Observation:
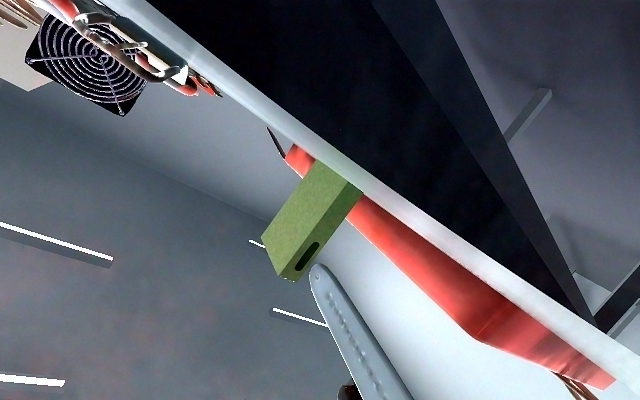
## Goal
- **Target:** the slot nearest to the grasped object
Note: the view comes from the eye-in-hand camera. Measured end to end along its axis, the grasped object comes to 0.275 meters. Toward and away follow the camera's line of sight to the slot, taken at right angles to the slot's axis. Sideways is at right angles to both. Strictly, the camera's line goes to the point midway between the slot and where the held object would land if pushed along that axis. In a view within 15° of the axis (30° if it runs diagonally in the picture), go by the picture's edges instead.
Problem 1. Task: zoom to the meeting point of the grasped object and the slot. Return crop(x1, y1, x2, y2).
crop(260, 220, 430, 390)
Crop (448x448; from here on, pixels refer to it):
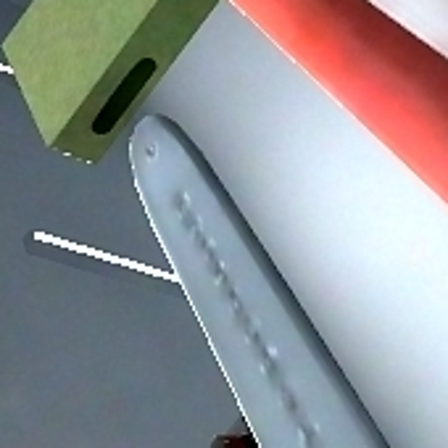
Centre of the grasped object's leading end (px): (140, 126)
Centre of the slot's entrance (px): (123, 96)
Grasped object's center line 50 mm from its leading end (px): (223, 274)
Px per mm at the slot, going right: 3.9
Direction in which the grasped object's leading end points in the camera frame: [-0.34, -0.37, 0.86]
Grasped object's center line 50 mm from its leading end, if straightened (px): (236, 276)
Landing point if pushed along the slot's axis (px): (128, 107)
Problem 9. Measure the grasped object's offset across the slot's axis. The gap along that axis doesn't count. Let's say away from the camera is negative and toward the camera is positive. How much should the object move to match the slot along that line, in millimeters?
+4.1 mm
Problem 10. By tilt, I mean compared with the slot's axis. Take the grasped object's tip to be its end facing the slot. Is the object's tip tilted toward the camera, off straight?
No.
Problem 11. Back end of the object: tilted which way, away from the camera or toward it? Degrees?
Toward the camera, 3°
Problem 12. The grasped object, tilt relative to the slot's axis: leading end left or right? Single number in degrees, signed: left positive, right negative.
-2
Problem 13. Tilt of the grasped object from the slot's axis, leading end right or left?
Right
